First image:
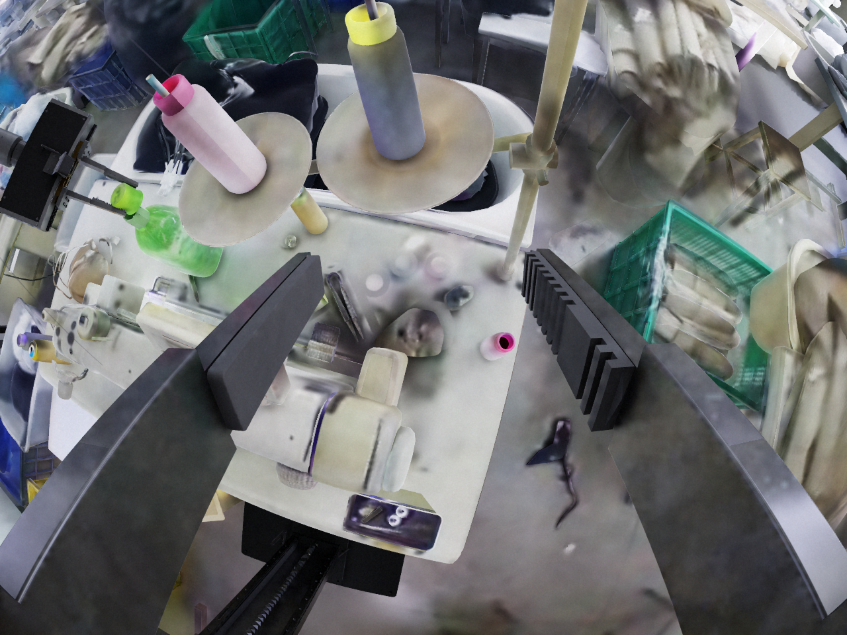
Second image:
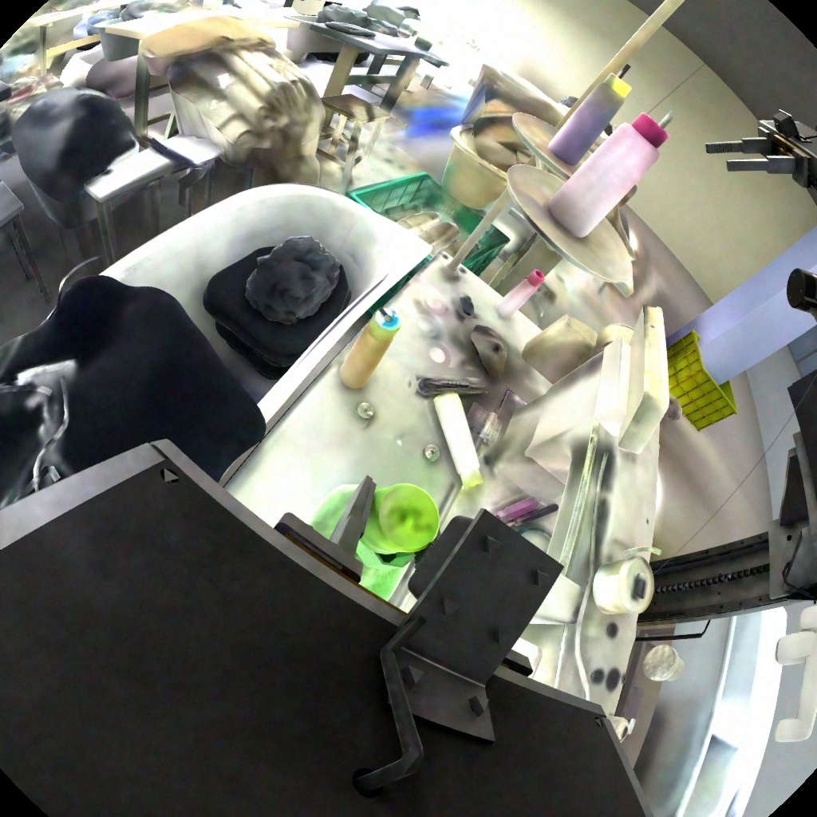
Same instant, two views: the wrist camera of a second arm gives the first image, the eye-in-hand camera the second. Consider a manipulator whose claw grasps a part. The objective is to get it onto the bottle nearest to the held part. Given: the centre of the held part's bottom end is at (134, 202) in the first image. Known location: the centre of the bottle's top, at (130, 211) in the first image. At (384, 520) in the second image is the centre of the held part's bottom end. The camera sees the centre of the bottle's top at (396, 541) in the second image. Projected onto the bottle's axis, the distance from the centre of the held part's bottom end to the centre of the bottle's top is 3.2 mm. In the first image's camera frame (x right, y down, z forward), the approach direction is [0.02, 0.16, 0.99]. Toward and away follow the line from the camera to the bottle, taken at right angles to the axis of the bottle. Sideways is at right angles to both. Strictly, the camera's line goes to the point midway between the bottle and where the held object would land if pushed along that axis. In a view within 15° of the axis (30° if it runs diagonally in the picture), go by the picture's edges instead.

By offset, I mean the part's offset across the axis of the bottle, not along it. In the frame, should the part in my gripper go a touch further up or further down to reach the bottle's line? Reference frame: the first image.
down

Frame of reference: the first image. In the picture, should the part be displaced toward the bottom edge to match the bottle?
Yes

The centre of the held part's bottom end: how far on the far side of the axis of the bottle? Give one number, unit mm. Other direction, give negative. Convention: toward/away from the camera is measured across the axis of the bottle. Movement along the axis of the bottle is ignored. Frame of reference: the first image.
-2.1

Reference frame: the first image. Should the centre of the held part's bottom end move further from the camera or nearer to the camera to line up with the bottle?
Further

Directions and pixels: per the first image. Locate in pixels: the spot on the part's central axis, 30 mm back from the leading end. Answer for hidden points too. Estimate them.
(120, 193)

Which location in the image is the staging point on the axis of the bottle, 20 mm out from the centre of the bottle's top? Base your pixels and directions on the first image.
(121, 205)

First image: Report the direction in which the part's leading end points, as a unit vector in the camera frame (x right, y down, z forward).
[0.04, 0.16, 0.99]

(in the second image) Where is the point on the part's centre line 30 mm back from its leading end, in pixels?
(406, 512)

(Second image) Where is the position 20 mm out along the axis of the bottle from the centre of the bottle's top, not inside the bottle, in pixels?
(411, 537)

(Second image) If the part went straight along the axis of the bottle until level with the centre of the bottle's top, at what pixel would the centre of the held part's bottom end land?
(382, 521)

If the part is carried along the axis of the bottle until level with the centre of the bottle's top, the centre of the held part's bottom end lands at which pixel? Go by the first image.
(135, 203)
